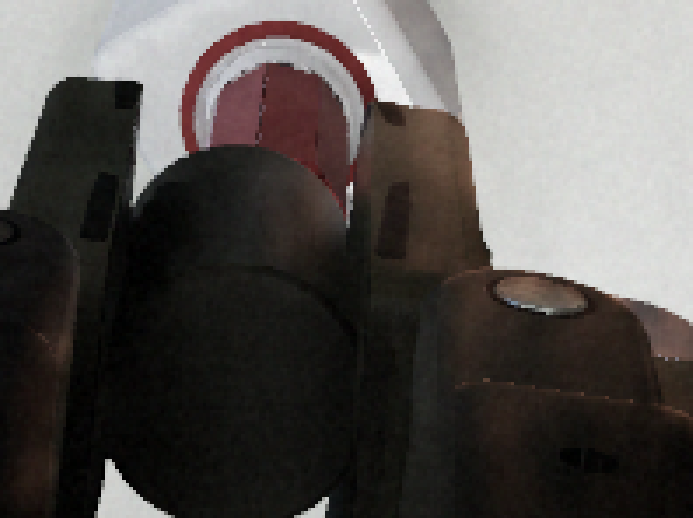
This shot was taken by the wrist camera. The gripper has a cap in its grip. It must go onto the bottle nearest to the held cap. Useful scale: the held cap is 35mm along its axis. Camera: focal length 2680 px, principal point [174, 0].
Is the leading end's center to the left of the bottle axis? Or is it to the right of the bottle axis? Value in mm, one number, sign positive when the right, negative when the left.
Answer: -2
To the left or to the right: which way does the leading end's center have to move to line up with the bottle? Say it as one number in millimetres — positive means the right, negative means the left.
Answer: 2
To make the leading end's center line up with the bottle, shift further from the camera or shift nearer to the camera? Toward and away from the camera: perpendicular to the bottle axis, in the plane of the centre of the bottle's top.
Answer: Further
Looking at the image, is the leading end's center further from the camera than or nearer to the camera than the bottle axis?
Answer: Nearer
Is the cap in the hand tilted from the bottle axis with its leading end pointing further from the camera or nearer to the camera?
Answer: Further
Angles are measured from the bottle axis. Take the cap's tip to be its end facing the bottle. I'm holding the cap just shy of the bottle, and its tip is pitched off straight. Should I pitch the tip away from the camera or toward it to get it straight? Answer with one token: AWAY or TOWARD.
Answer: TOWARD
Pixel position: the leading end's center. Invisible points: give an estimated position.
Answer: [236, 256]
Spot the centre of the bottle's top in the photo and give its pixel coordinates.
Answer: [269, 224]
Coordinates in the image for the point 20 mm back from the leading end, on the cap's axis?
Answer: [234, 332]
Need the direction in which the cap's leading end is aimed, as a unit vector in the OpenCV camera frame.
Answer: [0.03, -0.15, 0.99]
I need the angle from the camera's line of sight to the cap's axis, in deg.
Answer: 14 degrees
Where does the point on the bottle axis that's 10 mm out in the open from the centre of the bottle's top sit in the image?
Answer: [265, 264]
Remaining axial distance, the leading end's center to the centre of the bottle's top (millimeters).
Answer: 19 mm
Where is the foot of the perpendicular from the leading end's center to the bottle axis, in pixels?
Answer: [262, 303]
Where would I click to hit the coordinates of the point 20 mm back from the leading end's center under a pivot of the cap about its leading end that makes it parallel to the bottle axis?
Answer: [223, 353]
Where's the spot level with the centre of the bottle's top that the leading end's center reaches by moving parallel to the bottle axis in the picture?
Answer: [246, 181]
